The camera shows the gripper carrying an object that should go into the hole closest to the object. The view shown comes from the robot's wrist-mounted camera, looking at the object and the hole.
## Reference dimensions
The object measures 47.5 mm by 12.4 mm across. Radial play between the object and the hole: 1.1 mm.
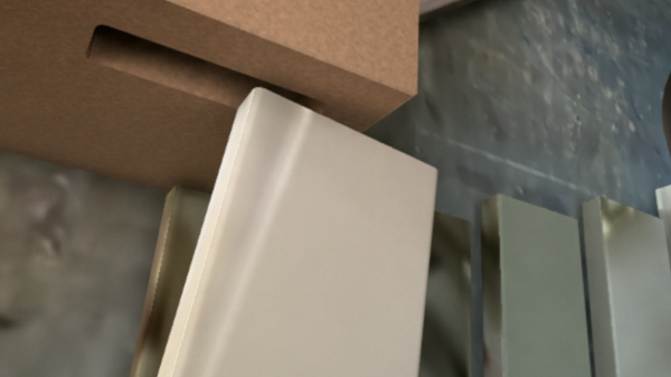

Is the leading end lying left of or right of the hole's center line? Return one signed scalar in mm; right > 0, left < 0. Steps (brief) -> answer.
Leading end at (341, 141), hole at (213, 82)
Gap along the axis ≈ 5.3 mm
Pushed straight in, it lands at (342, 120)
Its miss has a component of 133.0 px right
Scale that way ≈ 4.56 px/mm
Offset = 133.0 / 4.56 = 29.2 mm
So: 29.2
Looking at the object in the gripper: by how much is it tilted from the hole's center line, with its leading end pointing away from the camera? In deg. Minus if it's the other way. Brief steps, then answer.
Leading end at (341, 141)
30 mm back along its center line: (318, 262)
If it were straight, that would be at (332, 269)
The difference has a component of 4.0 px toward the camera
At about 1.37 px/mm, that's 4.0 / 1.37 = 2.9 mm
Its rear end leans asin(2.9 / 30) = 6° that way, so its leading end points away from the camera
So: 6
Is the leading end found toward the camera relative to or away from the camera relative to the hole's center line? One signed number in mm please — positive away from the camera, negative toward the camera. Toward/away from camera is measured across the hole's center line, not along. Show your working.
Leading end at (341, 141), hole at (213, 82)
Gap along the axis ≈ 5.3 mm
Pushed straight in, it lands at (342, 120)
Its miss has a component of 20.3 px away from the camera
Scale that way ≈ 2.26 px/mm
Offset = 20.3 / 2.26 = 9.0 mm
So: 9.0
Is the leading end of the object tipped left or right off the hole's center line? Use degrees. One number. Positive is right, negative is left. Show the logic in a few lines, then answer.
Leading end at (341, 141)
30 mm back along its center line: (318, 262)
If it were straight, that would be at (332, 269)
The difference has a component of 16.1 px left
At about 4.83 px/mm, that's 16.1 / 4.83 = 3.3 mm
Its rear end leans asin(3.3 / 30) = 6° that way, so its leading end points right
So: 6
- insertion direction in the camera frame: [0.06, -0.92, 0.39]
